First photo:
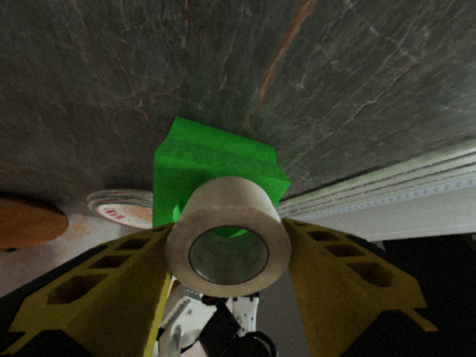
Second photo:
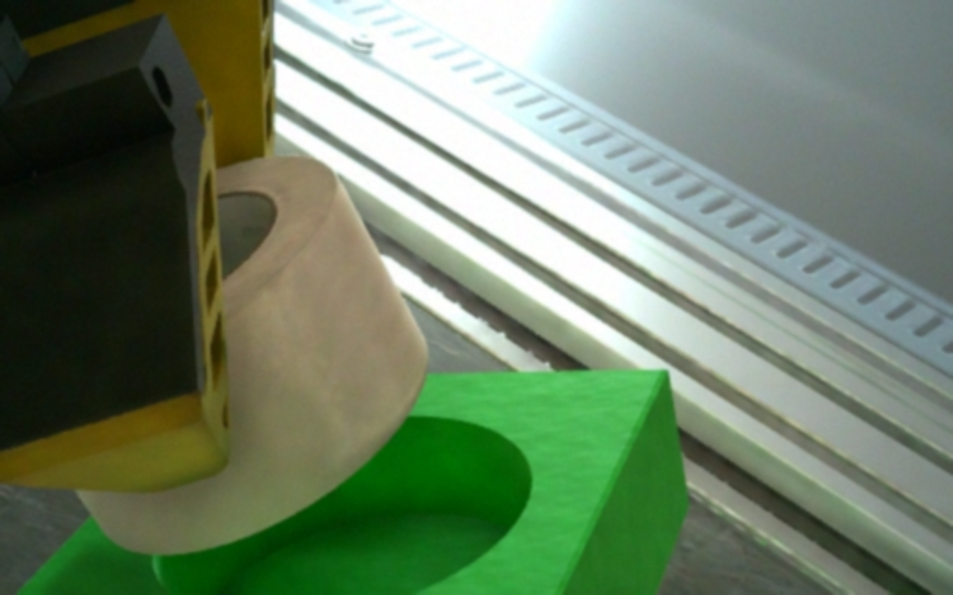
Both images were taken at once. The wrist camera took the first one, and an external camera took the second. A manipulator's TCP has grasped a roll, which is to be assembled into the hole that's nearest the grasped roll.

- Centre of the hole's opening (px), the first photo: (214, 217)
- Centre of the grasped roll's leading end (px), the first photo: (229, 216)
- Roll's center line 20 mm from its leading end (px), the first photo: (229, 235)
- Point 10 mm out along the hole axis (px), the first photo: (214, 227)
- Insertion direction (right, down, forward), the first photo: [-0.15, -0.56, 0.82]
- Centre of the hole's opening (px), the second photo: (342, 508)
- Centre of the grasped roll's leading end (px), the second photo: (262, 426)
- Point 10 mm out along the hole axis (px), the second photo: (329, 459)
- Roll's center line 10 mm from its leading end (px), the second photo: (236, 383)
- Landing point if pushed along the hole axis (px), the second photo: (277, 483)
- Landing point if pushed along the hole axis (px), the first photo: (228, 205)

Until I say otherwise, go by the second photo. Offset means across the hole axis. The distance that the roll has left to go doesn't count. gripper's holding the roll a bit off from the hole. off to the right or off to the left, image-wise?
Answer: to the left

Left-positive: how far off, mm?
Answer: 10.0 mm

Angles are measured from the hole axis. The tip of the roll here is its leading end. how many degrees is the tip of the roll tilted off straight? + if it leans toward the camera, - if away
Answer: -3°

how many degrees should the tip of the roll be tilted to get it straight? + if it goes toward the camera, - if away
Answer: +3°

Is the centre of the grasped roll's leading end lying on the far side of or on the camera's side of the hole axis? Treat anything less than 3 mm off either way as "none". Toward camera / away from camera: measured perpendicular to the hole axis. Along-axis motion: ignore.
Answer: Far side

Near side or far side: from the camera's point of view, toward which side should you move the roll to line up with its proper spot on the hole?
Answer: Near side
